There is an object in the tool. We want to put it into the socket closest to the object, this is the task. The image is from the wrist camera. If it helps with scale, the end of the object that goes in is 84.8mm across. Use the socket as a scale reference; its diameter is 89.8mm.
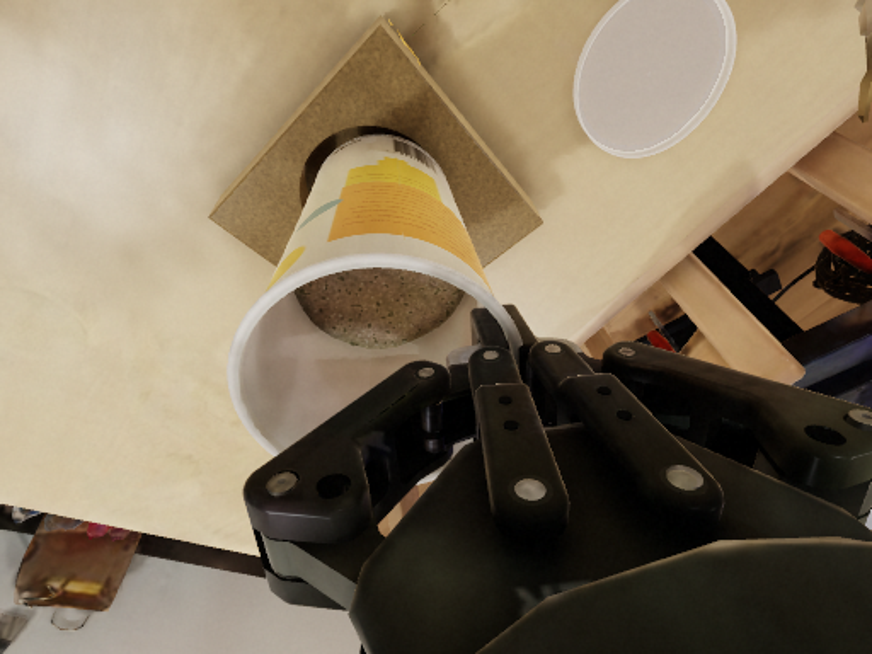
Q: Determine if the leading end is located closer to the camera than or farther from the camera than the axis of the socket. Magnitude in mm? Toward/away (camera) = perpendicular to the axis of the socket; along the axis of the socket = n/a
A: 1 mm farther
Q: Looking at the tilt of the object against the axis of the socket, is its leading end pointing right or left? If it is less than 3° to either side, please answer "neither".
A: neither
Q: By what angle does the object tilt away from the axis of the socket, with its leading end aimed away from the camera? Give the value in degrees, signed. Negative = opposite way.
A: 8
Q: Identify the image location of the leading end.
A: (383, 207)
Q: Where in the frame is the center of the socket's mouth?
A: (374, 200)
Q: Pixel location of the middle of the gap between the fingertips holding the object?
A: (491, 328)
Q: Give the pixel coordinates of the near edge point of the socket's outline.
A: (374, 124)
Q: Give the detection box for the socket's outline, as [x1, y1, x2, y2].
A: [299, 126, 445, 262]
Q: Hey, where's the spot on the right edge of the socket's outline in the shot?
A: (446, 204)
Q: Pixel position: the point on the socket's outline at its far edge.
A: (373, 263)
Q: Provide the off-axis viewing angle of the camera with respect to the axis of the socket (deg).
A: 25
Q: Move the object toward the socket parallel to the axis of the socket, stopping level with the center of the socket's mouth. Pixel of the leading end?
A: (383, 203)
